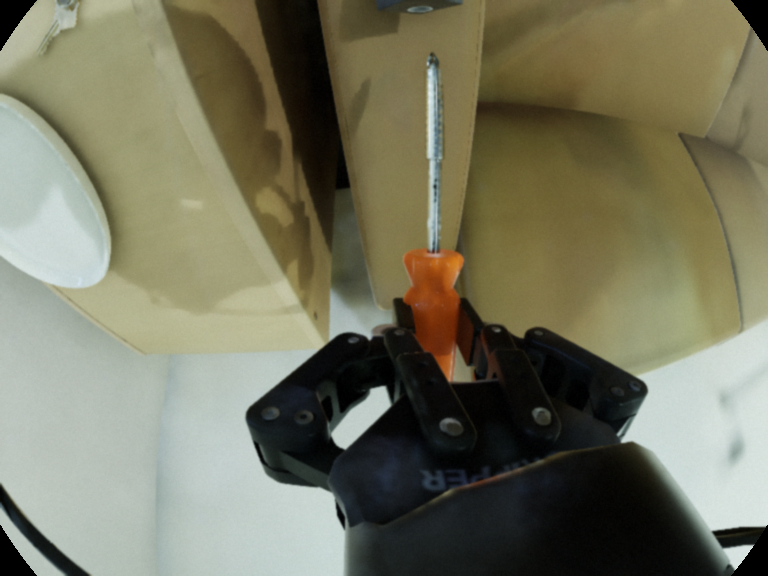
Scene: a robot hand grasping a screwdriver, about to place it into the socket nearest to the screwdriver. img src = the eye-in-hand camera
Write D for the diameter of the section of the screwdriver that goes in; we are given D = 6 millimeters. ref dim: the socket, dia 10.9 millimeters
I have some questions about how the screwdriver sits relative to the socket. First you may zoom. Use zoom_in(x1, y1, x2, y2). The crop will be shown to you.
zoom_in(360, 0, 500, 140)
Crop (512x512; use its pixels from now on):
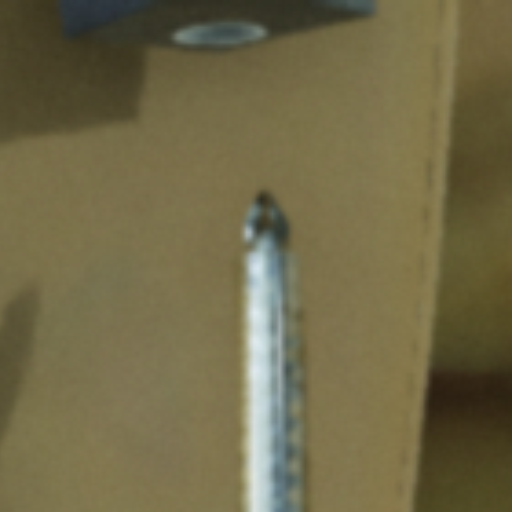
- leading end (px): (265, 191)
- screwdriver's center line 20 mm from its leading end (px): (269, 318)
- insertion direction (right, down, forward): [-0.11, -0.80, -0.60]
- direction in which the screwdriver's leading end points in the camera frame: [-0.01, -0.96, -0.29]
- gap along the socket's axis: 26.4 mm
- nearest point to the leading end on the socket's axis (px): (239, 198)
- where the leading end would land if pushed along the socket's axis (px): (245, 20)
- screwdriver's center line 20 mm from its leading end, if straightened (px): (277, 326)
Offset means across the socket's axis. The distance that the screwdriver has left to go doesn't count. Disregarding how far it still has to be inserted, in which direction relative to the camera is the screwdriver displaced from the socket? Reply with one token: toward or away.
toward
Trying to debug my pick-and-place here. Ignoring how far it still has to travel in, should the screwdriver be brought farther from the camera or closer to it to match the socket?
Farther
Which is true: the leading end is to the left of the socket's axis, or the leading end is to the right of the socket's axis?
right
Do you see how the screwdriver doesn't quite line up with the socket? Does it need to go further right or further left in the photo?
It needs to go further left.
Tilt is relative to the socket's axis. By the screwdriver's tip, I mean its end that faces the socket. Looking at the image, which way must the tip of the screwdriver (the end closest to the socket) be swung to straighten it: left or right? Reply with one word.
left
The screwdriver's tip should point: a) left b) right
a
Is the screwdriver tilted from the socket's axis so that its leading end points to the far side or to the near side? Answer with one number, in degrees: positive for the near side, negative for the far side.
-20
